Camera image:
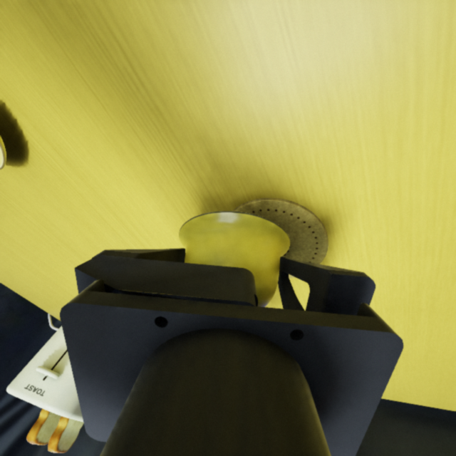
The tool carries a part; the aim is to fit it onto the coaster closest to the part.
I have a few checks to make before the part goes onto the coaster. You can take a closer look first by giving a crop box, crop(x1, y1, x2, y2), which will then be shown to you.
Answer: crop(90, 100, 360, 370)
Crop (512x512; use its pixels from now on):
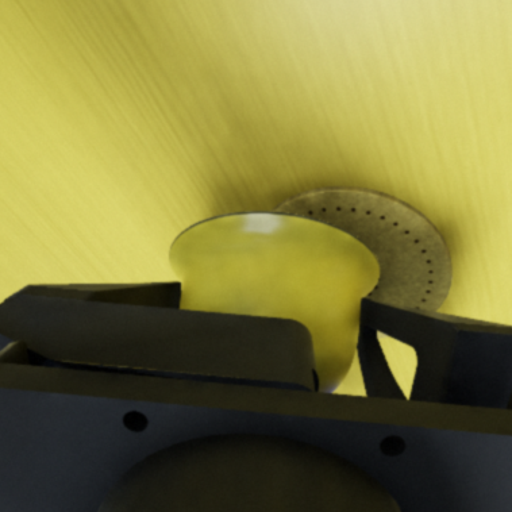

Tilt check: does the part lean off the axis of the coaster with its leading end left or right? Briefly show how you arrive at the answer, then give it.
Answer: Leading end at (272, 272)
10 mm back along its center line: (270, 293)
If it were straight, that would be at (266, 288)
The difference has a component of 4.7 px right
At about 2.34 px/mm, that's 4.7 / 2.34 = 2.0 mm
Its rear end leans asin(2.0 / 10) = 12° that way, so its leading end points left
Answer: left

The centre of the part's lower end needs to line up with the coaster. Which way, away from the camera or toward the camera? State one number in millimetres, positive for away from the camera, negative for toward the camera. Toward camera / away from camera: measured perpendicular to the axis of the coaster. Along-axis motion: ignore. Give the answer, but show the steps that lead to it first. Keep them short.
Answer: Leading end at (272, 272), coaster at (342, 277)
Gap along the axis ≈ 18.0 mm
Pushed straight on, it lands at (281, 247)
Its miss has a component of 14.2 px toward the camera
Scale that way ≈ 1.54 px/mm
Offset = 14.2 / 1.54 = 9.2 mm
Answer: 9.2

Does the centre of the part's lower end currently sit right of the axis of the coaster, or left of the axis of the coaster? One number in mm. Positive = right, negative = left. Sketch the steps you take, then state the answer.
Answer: Leading end at (272, 272), coaster at (342, 277)
Gap along the axis ≈ 18.0 mm
Pushed straight on, it lands at (281, 247)
Its miss has a component of 66.4 px left
Scale that way ≈ 2.1 px/mm
Offset = 66.4 / 2.1 = 31.6 mm
Answer: -31.6

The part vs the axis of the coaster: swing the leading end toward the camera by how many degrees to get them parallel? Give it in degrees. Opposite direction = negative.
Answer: -18

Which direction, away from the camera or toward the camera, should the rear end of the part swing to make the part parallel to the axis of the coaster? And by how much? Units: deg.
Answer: 18 deg toward

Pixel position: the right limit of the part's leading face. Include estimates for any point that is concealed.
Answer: (375, 280)

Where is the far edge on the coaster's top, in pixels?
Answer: (322, 335)

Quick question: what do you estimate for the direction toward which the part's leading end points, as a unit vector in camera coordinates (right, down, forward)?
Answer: [0.08, -0.84, 0.53]

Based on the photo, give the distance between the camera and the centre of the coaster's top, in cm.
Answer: 18.4 cm

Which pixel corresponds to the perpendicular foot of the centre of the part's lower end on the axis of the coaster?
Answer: (338, 304)
